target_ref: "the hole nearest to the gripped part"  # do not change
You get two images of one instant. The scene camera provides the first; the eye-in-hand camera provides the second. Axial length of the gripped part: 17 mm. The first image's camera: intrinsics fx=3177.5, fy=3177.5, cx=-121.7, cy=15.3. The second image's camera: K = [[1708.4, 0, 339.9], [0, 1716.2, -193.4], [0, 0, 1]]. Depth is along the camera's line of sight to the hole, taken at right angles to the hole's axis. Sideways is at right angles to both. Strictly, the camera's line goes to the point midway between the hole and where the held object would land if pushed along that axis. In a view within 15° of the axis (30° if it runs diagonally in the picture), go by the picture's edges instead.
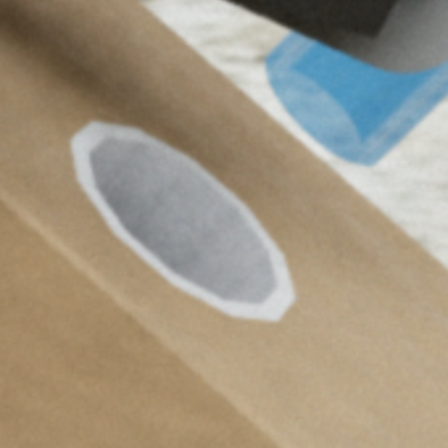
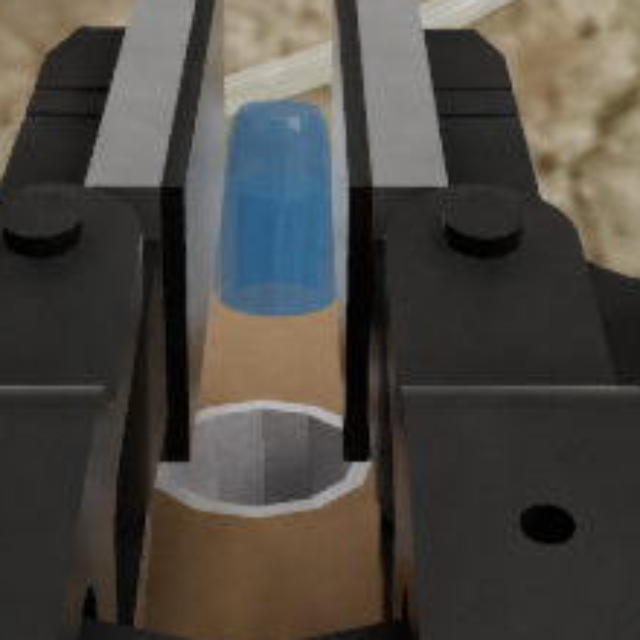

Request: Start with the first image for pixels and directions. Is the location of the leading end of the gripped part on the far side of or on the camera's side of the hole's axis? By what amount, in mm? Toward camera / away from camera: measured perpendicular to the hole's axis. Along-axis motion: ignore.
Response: Camera's side, 1.0 mm
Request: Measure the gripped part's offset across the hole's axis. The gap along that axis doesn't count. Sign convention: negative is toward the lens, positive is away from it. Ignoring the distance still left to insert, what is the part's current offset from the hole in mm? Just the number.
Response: -1.0
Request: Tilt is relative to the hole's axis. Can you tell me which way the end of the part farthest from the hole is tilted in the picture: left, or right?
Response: Right
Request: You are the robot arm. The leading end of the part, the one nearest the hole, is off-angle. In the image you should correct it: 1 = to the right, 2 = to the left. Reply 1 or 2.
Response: 1
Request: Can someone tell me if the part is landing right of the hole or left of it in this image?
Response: It's landing right of it.
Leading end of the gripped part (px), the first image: (320, 110)
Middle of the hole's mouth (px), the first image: (183, 219)
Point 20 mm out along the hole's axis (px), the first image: (349, 25)
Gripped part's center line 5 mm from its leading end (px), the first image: (367, 64)
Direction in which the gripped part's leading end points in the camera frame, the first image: [-0.61, 0.67, 0.41]
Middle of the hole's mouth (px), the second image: (260, 454)
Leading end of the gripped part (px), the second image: (276, 296)
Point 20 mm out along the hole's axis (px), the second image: (258, 240)
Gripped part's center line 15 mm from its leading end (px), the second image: (278, 131)
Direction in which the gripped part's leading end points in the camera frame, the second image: [-0.01, 1.00, 0.05]
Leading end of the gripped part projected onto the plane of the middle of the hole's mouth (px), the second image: (277, 443)
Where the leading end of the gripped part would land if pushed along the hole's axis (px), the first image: (204, 244)
